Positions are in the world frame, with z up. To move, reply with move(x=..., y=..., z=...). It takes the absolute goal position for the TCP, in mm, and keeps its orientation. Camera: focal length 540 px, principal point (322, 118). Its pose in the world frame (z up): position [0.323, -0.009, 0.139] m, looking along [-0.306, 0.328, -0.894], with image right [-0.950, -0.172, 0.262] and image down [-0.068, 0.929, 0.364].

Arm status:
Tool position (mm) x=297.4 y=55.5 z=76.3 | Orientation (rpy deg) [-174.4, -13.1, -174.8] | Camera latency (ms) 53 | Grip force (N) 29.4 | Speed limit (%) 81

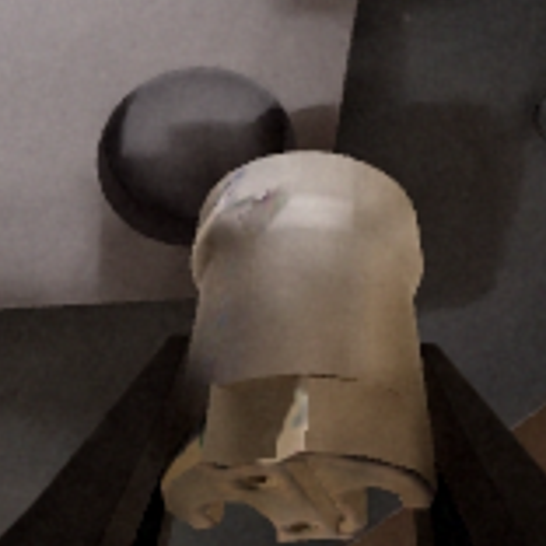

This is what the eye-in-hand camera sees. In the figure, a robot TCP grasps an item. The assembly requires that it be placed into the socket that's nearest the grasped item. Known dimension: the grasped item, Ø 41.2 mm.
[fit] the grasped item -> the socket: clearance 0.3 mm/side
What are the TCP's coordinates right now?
x=297.4 y=55.5 z=76.3
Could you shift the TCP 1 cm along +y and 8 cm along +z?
move(x=297.4, y=65.5, z=156.3)
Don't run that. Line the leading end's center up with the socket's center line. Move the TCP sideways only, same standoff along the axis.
move(x=316.3, y=52.3, z=76.3)
